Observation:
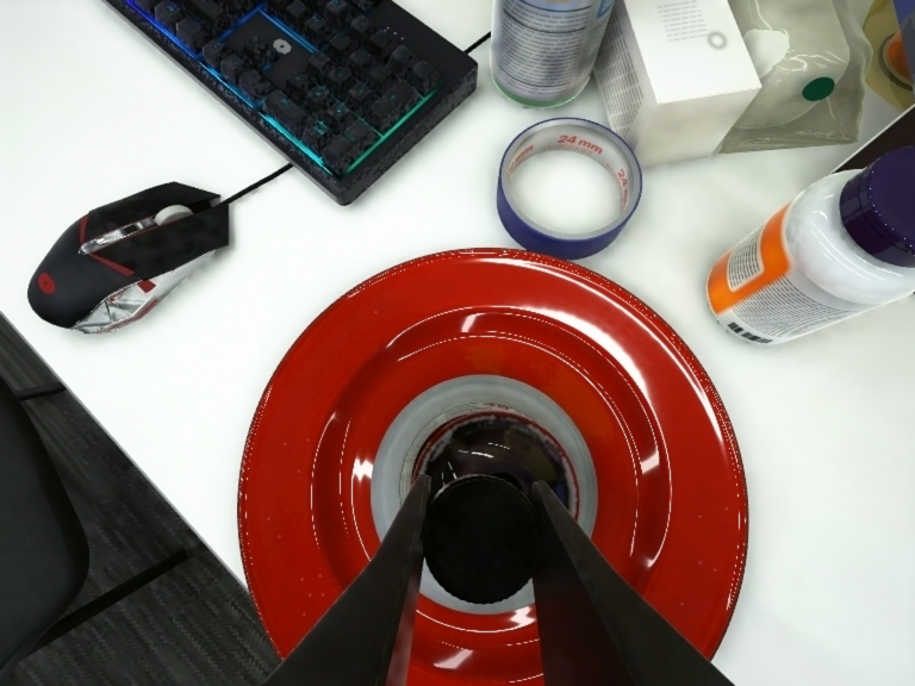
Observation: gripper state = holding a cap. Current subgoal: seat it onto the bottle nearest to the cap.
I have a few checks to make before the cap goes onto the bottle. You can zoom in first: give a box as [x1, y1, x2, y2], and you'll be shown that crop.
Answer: [360, 446, 600, 686]
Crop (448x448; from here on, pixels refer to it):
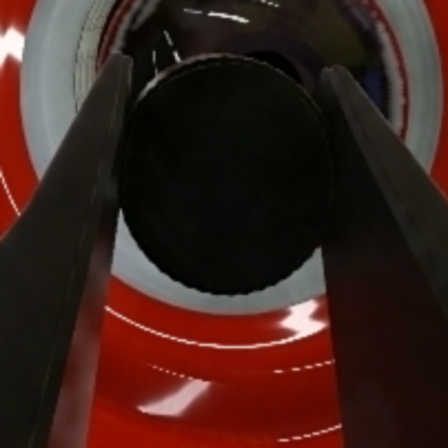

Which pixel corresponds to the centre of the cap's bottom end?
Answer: (217, 152)

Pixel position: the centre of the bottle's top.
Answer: (266, 109)

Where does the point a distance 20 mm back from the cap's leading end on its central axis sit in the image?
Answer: (229, 170)

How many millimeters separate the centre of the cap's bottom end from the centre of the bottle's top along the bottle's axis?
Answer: Can't tell exactly from nearly end-on: probably 0 to 14 mm. A look from the side would settle it.

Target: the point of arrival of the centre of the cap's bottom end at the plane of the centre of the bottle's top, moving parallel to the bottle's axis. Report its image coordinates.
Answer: (216, 149)

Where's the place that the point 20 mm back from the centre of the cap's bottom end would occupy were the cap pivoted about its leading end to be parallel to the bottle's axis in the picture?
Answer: (221, 176)

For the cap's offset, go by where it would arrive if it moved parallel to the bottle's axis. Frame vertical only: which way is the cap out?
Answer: Toward the bottom

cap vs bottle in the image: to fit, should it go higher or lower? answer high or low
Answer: high

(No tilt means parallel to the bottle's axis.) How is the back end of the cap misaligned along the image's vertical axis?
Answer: Tilted up

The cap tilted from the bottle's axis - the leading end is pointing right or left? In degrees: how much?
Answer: Left, 2.7 degrees
